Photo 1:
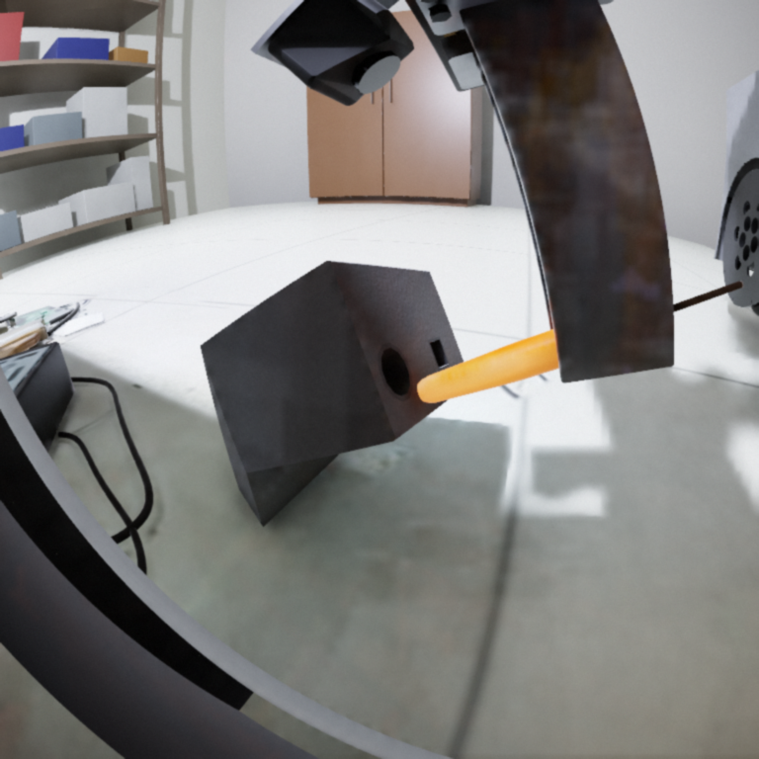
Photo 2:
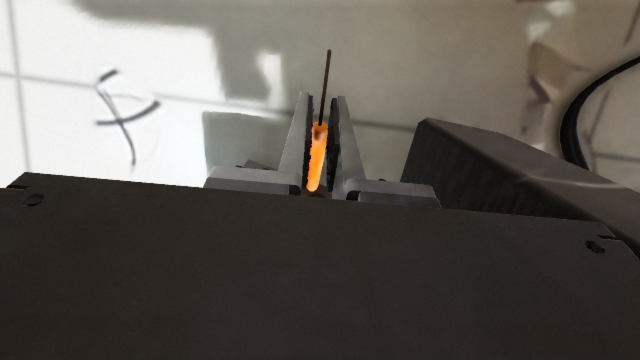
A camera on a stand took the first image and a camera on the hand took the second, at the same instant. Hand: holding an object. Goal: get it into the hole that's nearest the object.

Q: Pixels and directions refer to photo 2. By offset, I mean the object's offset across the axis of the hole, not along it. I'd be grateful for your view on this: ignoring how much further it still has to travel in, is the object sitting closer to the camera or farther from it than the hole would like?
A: farther
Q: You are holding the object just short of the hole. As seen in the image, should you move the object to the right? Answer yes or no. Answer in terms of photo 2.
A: Yes
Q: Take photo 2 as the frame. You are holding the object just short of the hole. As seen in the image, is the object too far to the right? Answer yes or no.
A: No
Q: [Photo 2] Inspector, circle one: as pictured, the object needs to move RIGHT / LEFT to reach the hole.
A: Right
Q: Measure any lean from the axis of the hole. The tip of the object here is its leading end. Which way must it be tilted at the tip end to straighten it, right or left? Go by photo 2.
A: left
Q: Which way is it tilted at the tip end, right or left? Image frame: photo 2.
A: right
